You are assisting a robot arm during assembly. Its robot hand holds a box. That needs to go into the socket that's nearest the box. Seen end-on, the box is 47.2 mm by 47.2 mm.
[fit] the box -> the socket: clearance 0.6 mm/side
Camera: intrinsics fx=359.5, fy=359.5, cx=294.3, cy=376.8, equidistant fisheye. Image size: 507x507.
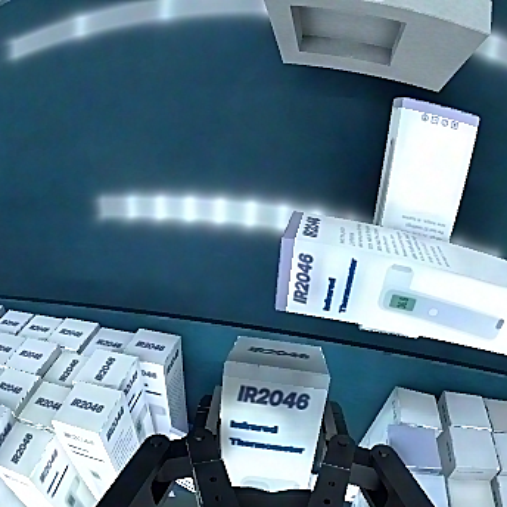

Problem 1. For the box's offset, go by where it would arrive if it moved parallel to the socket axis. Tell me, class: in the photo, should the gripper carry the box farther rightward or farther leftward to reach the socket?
It should carry it farther rightward.
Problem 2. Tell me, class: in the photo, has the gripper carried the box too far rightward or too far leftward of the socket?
It has carried it too far leftward.
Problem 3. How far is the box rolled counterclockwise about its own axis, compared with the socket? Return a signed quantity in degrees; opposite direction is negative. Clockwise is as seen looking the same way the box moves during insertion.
-5
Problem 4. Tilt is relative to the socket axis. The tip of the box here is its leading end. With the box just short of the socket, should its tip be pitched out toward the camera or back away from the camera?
Out toward the camera
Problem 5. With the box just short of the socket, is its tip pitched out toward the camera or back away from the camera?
Back away from the camera
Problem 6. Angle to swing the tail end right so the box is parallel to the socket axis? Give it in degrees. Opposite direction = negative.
-1
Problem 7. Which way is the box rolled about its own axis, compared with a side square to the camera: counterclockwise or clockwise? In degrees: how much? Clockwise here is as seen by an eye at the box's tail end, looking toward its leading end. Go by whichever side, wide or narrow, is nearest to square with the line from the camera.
Clockwise, 1°
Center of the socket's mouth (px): (346,36)
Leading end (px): (279,352)
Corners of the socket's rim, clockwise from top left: (289,5), (406,23), (389,66), (298,51)
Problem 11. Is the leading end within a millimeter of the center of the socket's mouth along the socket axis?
No
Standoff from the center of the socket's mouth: 163.2 mm
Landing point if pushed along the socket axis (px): (334,34)
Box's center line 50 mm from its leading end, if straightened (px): (266,435)
